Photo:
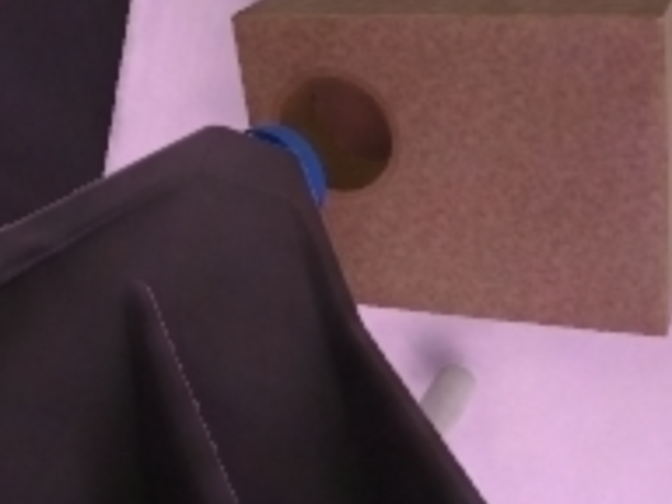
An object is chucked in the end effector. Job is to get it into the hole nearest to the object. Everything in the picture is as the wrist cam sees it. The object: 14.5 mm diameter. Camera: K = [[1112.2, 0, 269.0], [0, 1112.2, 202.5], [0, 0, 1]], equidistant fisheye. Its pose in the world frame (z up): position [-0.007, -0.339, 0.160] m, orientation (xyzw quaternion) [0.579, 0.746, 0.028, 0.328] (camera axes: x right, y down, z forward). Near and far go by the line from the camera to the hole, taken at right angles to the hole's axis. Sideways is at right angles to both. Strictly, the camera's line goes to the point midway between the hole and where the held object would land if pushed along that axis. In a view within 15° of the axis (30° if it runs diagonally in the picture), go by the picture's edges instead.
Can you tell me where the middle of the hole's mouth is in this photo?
[334, 134]
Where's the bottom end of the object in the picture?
[278, 180]
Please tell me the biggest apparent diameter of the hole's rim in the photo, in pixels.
124
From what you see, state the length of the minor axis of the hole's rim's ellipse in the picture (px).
103
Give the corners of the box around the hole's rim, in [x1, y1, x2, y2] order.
[278, 75, 392, 191]
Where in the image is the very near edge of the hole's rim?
[374, 98]
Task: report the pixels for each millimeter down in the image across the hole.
7.4
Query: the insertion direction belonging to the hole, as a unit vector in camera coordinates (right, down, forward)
[0.46, -0.42, 0.78]
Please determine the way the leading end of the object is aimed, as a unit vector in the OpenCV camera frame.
[0.60, -0.24, 0.76]
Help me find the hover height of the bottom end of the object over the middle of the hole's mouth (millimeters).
15.5
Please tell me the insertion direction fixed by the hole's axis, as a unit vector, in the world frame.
[0.00, 0.00, -1.00]
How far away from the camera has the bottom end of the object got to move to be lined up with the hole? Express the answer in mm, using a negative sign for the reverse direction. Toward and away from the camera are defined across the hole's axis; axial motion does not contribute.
-0.4
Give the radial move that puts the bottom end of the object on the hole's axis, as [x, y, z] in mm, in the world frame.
[-0.1, 0.5, 0.0]
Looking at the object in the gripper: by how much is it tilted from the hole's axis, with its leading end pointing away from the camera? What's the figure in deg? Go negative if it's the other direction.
0
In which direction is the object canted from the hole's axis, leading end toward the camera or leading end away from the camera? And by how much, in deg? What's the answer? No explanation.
0°
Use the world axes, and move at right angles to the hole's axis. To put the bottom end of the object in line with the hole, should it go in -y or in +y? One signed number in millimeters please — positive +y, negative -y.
0.5
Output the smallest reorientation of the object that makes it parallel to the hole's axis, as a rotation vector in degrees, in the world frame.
[-11, 7, 0]
